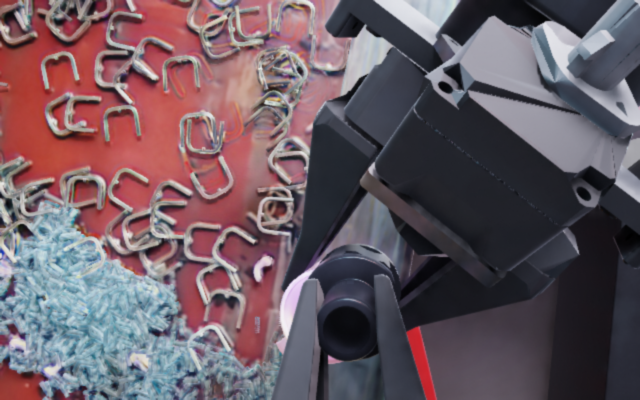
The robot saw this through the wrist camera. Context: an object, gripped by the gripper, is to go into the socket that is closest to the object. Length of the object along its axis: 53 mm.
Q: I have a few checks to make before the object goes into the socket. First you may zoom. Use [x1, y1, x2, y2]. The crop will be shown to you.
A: [230, 110, 480, 360]
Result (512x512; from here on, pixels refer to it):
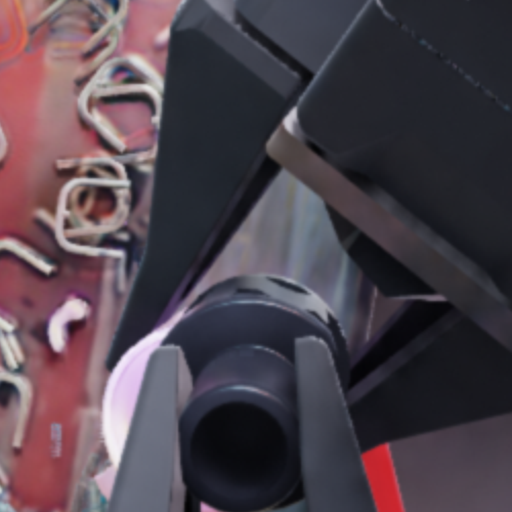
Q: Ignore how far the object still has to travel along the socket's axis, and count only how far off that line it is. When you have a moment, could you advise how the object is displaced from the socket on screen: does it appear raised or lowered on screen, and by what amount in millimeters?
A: Raised, 9.9 mm
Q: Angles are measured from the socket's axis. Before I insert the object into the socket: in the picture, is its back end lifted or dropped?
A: Dropped
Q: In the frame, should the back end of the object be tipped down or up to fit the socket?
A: up
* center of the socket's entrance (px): [198, 421]
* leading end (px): [258, 362]
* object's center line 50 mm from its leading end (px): [240, 444]
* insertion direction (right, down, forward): [0.11, 0.03, 0.99]
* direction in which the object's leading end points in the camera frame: [0.11, -0.02, 0.99]
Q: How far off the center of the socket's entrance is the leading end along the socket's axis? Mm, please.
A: Unclear from nearly end-on: probably 0 to 15 mm. A side view would help.
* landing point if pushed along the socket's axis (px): [259, 359]
